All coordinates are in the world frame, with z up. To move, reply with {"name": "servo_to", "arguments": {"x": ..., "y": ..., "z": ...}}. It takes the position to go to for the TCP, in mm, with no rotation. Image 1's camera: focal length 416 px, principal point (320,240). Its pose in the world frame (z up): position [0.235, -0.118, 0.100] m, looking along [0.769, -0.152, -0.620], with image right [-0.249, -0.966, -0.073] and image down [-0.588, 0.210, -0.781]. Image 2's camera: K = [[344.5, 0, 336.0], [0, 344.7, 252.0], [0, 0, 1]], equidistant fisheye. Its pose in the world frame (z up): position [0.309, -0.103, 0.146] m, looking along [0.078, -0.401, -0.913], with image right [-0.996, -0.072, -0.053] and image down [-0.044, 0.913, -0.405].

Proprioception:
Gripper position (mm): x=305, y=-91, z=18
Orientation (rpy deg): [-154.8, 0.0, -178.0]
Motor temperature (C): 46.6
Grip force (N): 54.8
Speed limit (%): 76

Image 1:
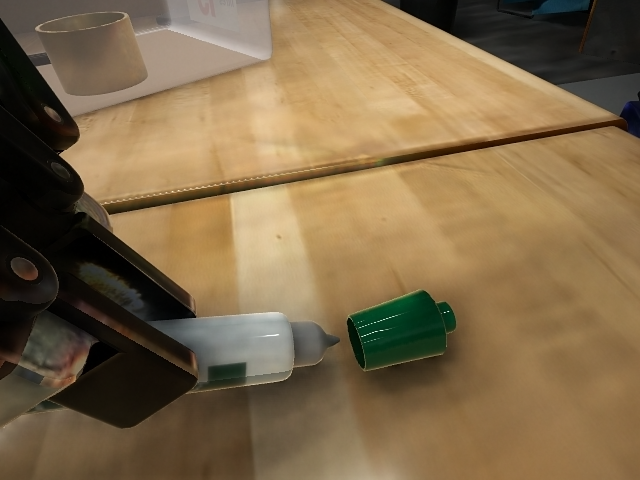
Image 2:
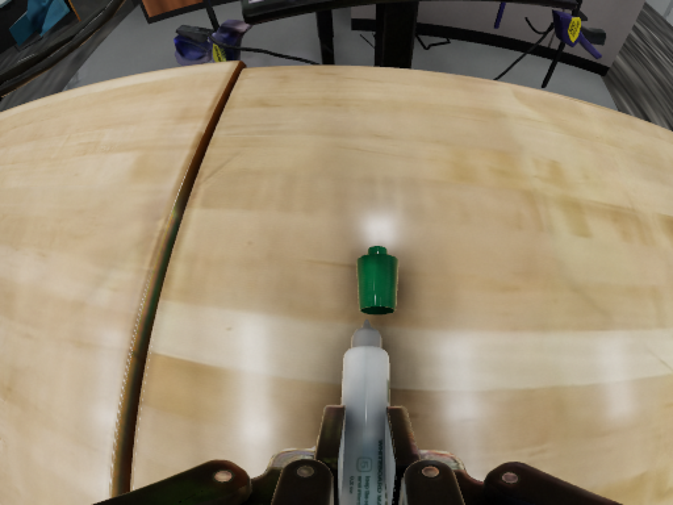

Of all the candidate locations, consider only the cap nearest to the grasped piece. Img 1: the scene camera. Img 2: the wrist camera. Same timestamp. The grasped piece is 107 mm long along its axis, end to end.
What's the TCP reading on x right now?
305 mm
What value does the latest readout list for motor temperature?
46.6 C
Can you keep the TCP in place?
{"name": "servo_to", "arguments": {"x": 305, "y": -91, "z": 18}}
